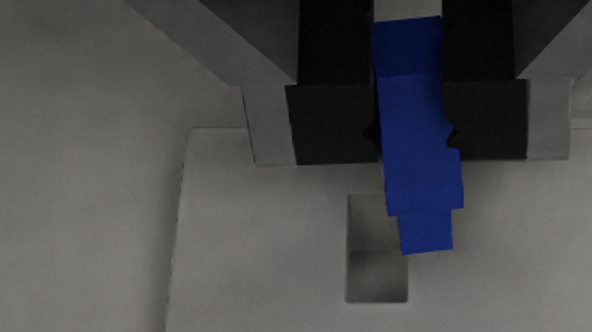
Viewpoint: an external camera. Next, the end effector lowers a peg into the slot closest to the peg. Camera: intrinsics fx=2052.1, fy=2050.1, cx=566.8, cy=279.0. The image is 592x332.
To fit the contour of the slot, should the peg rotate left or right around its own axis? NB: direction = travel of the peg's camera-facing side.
left
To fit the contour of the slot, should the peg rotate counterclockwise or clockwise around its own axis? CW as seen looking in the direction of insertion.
clockwise
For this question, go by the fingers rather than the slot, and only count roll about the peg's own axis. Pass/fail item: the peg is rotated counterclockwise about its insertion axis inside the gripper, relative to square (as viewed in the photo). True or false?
True
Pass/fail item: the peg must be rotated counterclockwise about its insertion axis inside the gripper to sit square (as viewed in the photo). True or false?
False
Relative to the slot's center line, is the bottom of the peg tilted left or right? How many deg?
3° right
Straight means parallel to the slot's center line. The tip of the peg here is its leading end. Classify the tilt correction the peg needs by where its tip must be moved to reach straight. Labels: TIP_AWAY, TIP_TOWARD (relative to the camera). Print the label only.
TIP_TOWARD
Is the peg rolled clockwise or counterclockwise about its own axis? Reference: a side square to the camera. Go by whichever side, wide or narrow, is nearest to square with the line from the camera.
counterclockwise
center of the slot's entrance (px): (377, 245)
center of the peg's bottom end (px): (418, 199)
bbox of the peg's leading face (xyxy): [385, 146, 453, 255]
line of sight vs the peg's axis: 43°
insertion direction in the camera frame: [-0.05, 0.72, 0.69]
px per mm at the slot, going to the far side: 5.3
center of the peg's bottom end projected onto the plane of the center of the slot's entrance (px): (418, 243)
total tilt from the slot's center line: 6°
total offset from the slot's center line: 5.3 mm
